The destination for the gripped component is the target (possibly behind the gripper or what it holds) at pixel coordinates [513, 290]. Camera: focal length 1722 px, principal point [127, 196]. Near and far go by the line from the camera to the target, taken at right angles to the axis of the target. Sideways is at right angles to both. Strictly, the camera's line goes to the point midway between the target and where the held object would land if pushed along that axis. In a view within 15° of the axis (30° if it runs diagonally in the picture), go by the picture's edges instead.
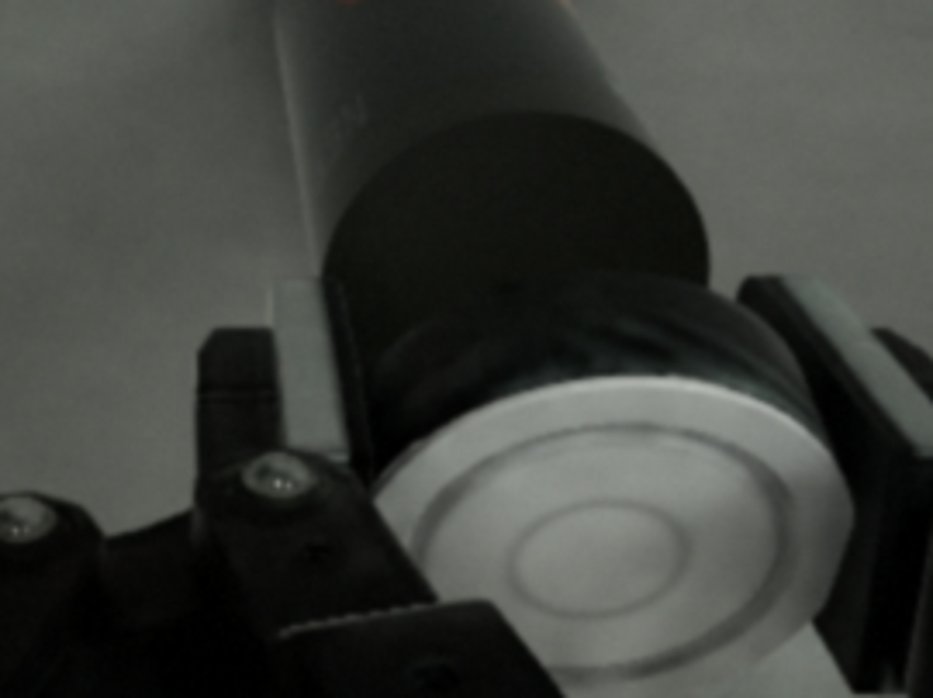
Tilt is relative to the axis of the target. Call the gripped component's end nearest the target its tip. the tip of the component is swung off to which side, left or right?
right
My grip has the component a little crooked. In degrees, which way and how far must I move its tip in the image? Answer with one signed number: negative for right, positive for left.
5°
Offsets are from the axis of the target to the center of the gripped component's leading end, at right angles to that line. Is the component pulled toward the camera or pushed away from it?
pulled
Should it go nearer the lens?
No
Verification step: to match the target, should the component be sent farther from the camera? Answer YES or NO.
YES
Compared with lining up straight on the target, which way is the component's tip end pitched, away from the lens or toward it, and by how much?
Toward the lens, 11°
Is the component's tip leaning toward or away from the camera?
It's leaning toward the camera.
